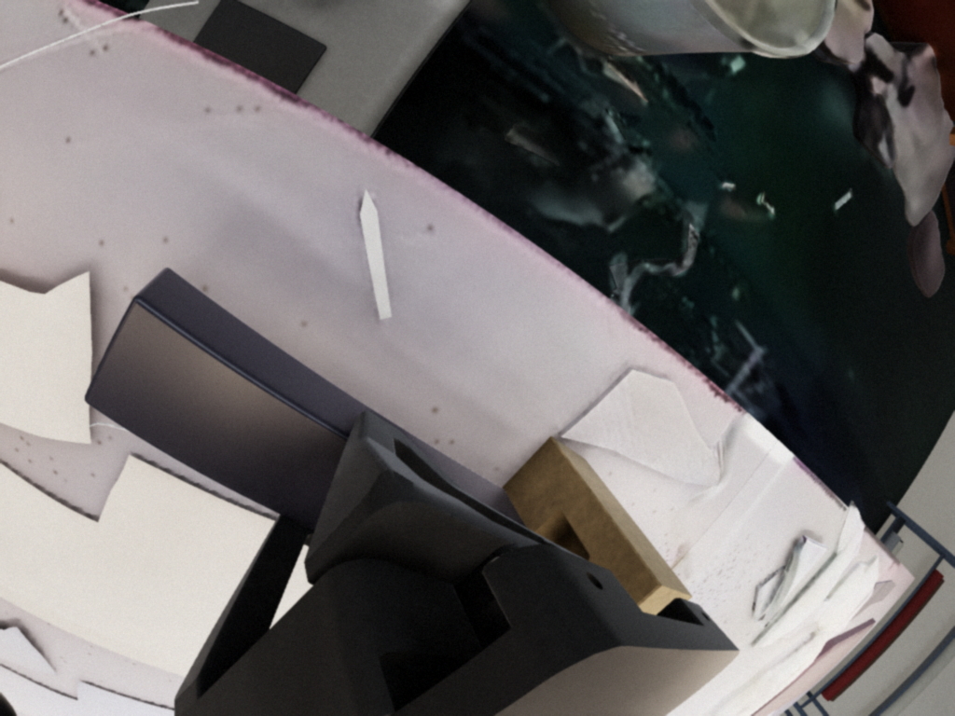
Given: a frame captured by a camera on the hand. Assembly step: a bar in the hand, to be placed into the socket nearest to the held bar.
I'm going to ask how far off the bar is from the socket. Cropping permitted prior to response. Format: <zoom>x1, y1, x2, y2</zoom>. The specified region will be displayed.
<zoom>190, 206, 700, 716</zoom>
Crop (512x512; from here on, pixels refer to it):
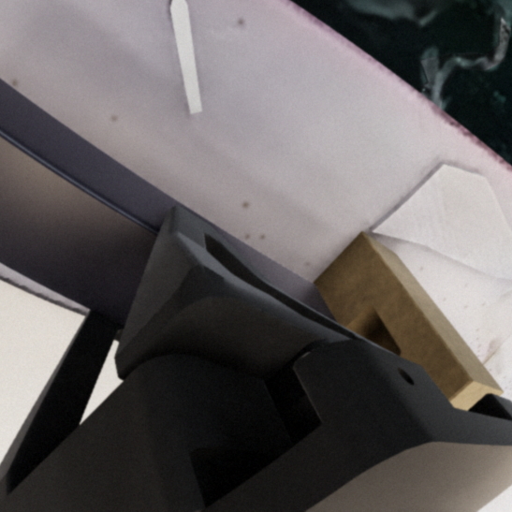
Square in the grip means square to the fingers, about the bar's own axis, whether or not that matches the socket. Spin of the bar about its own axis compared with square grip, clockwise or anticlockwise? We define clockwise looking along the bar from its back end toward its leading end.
Clockwise
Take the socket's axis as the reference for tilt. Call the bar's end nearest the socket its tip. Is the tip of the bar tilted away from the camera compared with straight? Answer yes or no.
yes
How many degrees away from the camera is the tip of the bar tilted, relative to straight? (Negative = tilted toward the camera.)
5°
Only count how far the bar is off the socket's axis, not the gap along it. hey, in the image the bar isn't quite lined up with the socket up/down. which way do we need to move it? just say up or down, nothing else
down
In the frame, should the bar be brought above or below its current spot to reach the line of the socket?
Below
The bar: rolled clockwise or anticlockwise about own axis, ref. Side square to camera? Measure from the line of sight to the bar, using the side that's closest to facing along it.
Clockwise
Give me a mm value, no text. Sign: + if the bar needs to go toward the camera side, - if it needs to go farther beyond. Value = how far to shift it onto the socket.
19
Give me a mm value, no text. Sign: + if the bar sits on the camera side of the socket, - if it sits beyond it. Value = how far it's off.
-19
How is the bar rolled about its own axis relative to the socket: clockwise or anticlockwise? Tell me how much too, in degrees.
Anticlockwise, 1 degree
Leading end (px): [297, 334]
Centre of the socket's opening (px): [352, 357]
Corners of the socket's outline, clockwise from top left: [310, 360], [370, 302], [402, 353], [333, 412]
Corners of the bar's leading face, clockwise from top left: [259, 336], [316, 283], [343, 329], [278, 385]
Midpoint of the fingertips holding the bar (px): [151, 260]
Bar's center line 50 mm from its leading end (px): [199, 287]
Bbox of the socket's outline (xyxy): [310, 302, 402, 412]
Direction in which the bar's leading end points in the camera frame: [0.65, 0.54, 0.53]
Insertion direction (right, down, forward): [0.71, 0.52, 0.47]
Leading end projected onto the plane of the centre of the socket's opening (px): [320, 343]
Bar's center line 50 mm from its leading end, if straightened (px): [192, 286]
